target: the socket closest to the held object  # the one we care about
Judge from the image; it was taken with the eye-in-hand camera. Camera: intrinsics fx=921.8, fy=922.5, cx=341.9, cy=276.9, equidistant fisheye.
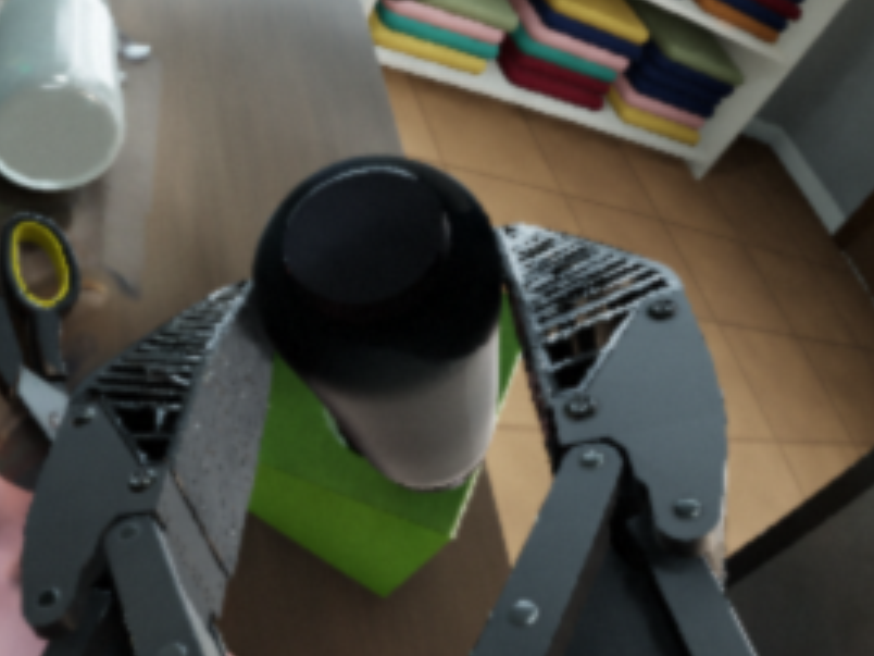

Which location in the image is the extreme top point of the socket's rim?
(387, 327)
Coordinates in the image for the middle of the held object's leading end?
(430, 435)
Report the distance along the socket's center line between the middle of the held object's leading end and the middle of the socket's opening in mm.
Can't tell exactly from nearly end-on: about 0 to 29 mm. A look from the side would help.
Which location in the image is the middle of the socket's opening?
(388, 393)
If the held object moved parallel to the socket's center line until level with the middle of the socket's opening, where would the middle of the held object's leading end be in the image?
(430, 436)
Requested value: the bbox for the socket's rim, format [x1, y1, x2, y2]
[321, 327, 456, 461]
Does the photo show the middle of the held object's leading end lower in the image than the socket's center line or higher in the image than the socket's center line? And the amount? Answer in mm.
Lower, 14.2 mm
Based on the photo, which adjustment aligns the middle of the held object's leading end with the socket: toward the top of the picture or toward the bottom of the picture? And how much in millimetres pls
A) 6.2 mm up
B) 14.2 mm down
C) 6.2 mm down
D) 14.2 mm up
D
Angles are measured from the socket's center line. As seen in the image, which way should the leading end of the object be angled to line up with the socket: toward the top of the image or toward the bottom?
top
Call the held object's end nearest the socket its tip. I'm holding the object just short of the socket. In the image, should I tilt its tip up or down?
Up
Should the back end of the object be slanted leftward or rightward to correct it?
It should be slanted rightward.
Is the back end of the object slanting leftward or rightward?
It slants leftward.
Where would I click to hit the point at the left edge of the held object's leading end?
(370, 437)
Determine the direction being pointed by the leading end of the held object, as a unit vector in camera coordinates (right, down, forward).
[0.18, 0.43, 0.88]
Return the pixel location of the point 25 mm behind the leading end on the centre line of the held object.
(422, 411)
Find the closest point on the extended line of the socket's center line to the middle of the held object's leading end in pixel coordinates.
(386, 391)
